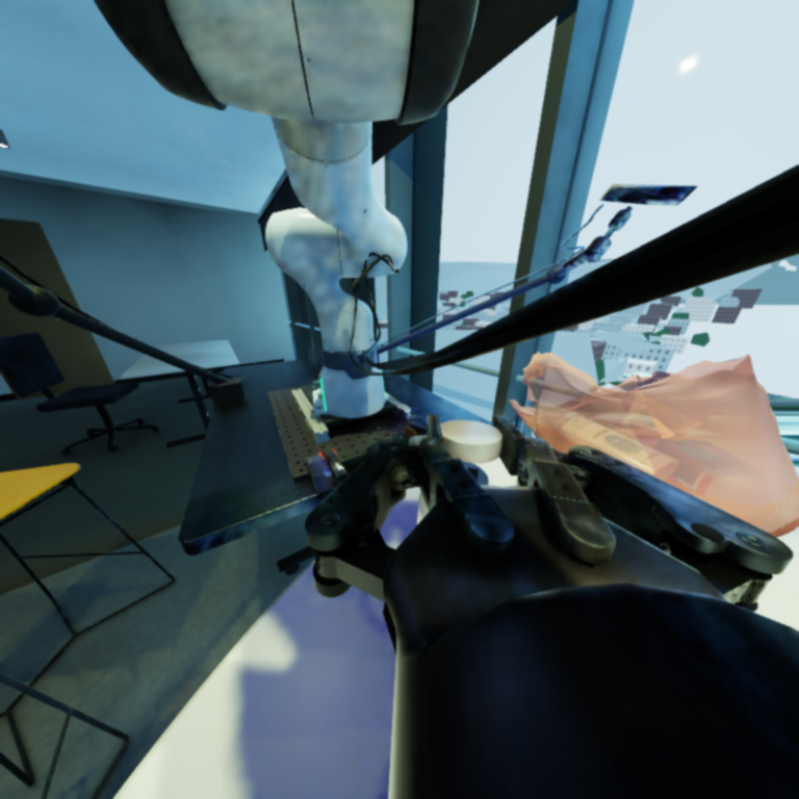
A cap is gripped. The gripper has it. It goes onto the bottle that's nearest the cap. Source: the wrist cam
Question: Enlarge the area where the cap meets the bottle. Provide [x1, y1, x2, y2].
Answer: [410, 400, 530, 520]
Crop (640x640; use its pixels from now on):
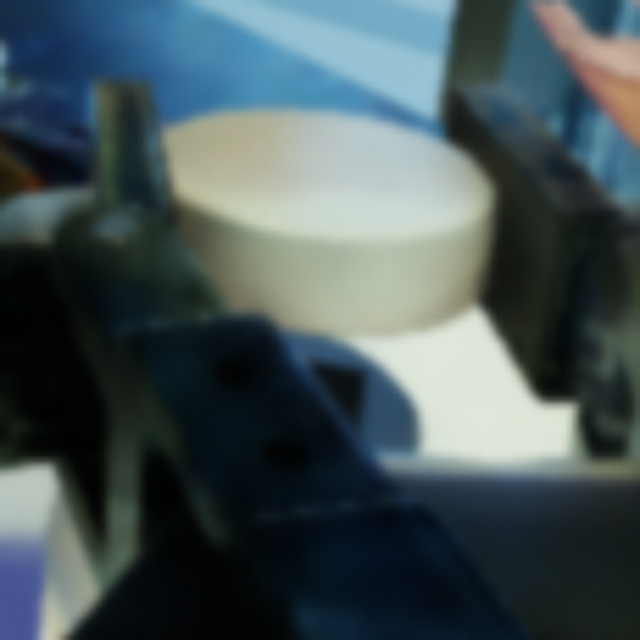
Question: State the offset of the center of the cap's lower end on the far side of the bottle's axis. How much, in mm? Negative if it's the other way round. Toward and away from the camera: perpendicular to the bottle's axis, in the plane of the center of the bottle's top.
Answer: 0
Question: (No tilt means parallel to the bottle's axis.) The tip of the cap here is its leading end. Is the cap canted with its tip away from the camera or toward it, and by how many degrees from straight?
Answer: Tip toward the camera, 7.3°
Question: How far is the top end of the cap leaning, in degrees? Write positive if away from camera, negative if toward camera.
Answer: +7.3°
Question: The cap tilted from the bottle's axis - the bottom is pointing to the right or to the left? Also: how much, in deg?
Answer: 2.9° right
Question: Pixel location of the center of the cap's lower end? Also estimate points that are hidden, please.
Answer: (307, 257)
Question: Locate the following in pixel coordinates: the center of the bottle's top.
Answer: (277, 403)
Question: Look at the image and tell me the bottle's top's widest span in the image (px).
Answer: 287
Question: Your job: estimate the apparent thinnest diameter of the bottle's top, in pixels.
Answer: 173
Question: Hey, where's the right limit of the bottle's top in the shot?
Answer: (423, 434)
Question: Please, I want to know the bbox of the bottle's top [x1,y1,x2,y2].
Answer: [139, 320, 420, 504]
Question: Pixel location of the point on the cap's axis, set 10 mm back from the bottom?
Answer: (313, 179)
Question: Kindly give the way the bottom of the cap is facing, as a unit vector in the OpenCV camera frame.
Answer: [0.00, 0.97, 0.25]
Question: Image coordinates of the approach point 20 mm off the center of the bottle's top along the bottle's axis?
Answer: (295, 271)
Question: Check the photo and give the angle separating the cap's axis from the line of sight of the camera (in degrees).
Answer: 65.1
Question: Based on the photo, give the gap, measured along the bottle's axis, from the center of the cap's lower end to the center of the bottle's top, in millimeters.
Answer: 22
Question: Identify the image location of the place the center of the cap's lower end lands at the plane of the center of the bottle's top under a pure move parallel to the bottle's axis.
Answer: (286, 406)
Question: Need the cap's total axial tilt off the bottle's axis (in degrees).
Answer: 7.9
